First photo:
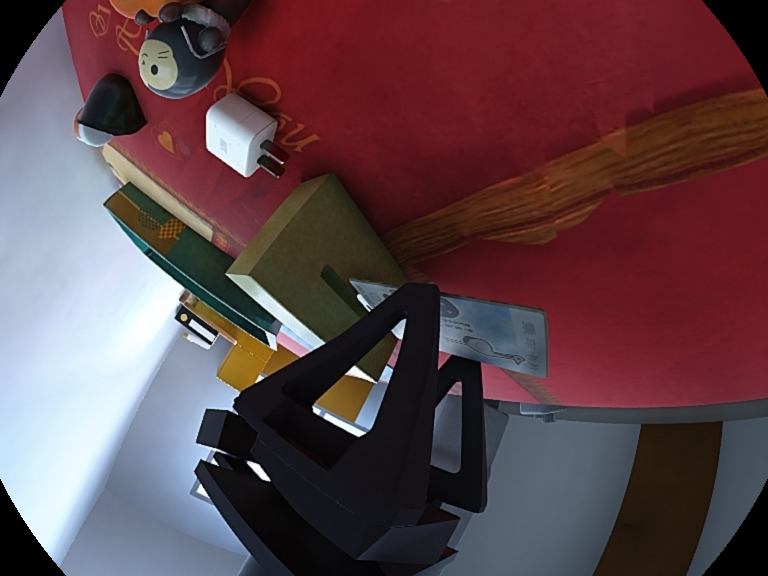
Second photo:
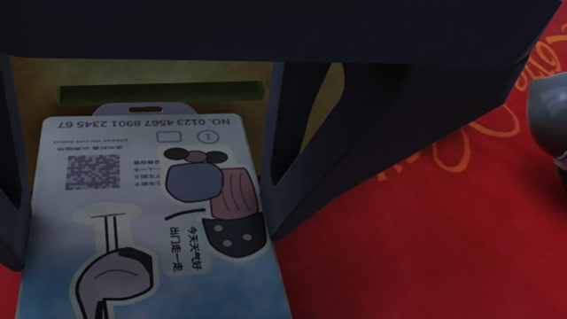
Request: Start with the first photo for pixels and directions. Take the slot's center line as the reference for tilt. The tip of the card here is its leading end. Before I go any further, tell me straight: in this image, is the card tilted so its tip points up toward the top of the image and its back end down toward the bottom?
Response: Yes
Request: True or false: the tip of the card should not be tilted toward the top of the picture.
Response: True
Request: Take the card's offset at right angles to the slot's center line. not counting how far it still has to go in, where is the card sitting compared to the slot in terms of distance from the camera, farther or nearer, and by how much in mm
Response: farther, 6.5 mm
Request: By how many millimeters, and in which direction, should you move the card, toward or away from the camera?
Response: 6.5 mm toward the camera
